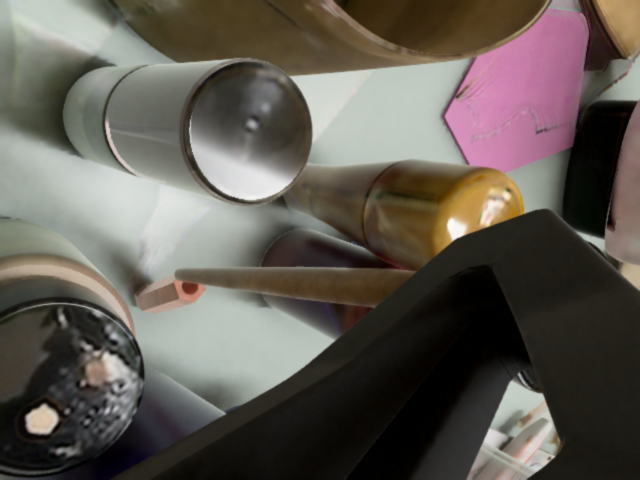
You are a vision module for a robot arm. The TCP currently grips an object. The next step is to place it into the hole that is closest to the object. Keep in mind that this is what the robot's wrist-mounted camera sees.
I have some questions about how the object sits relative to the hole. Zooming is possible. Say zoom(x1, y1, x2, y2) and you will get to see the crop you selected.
zoom(120, 240, 220, 340)
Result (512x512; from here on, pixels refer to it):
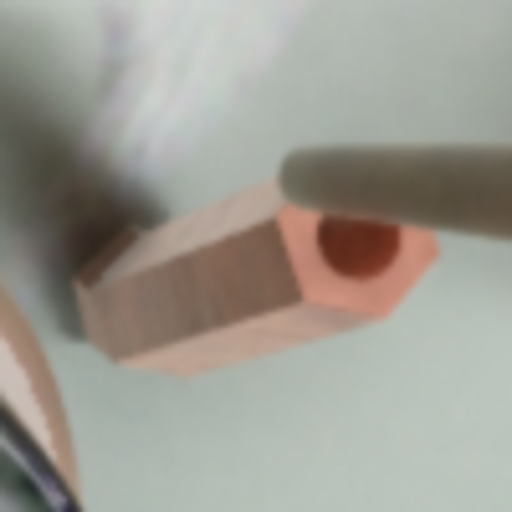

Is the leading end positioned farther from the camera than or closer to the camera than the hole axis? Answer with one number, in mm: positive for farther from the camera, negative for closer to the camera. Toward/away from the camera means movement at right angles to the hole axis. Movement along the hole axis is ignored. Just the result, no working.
-2.6

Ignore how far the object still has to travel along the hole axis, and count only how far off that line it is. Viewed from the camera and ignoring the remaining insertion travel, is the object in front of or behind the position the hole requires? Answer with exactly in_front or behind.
in_front

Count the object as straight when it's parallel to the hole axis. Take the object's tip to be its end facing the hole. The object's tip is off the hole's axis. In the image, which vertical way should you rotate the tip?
Down

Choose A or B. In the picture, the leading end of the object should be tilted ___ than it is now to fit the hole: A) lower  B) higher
A

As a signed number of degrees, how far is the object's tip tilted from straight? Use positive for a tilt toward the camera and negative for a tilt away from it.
-3.9°

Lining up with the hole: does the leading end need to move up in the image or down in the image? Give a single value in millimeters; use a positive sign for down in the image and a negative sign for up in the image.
4.5

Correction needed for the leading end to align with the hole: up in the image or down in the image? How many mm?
down, 4.5 mm
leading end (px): x=301, y=177
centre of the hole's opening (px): x=359, y=235
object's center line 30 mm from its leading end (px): x=480, y=189
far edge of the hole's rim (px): x=398, y=220
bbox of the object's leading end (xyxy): [271, 146, 331, 207]
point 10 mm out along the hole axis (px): x=417, y=214
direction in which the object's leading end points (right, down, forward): [-0.49, 0.02, 0.87]
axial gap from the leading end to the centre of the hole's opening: 1.6 mm
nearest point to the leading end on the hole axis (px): x=368, y=232
